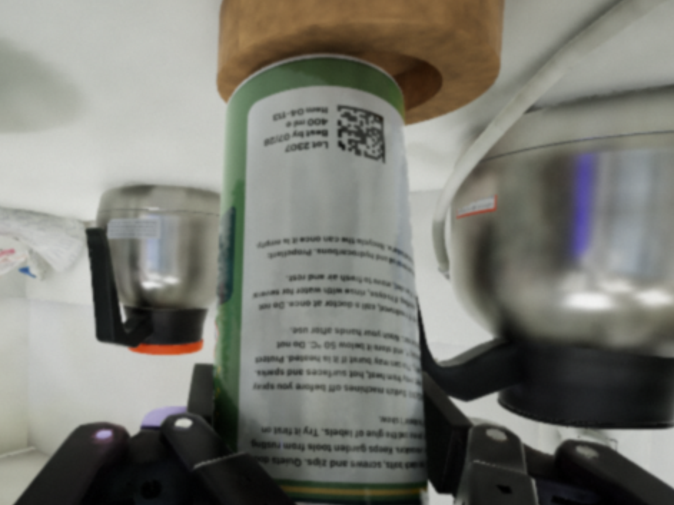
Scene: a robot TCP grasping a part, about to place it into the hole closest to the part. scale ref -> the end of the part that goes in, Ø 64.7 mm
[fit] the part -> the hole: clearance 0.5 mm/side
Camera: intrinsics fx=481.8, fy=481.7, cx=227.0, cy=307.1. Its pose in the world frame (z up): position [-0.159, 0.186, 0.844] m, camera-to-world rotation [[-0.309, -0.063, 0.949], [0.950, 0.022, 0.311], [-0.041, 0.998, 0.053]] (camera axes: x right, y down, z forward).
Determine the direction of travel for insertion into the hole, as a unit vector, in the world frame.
[0.00, 0.00, -1.00]

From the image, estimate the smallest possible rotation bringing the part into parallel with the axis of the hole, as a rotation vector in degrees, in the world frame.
[-5, 17, 0]

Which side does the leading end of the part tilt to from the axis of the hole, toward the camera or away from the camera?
Away

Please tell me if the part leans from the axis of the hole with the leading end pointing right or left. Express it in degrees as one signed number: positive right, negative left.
-3

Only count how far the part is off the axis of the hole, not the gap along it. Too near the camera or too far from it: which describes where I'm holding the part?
Too near the camera.

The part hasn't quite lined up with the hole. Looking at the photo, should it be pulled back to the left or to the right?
It should be pulled back to the right.

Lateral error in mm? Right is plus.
-13.3 mm

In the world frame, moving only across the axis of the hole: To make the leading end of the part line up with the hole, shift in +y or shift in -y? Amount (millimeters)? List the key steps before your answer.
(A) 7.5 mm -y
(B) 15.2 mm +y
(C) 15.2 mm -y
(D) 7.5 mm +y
Move right ≈ 13.3 mm, along [-0.48, 0.87, 0.00]
Move away from the camera ≈ 7.5 mm, along [0.87, 0.48, 0.00]
y: 13.3 × 0.87 + 7.5 × 0.48 = 15.2 mm
So: B

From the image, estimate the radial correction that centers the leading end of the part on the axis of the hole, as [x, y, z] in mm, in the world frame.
[0.1, 15.2, 0.0]

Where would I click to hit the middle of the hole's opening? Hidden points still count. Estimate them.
[348, 92]

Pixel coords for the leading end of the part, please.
[311, 115]

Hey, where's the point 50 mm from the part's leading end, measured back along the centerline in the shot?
[312, 240]

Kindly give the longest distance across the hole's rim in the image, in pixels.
181 px

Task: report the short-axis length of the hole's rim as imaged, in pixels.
69 px

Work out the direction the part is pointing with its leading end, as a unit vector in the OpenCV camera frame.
[0.04, -0.97, 0.25]

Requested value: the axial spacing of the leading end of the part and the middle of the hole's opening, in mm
11.1 mm

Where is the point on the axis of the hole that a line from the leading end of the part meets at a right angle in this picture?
[347, 121]

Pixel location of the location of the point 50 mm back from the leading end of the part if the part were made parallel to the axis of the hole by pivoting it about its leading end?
[304, 250]

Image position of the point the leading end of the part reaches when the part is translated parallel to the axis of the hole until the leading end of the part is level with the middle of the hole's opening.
[313, 85]
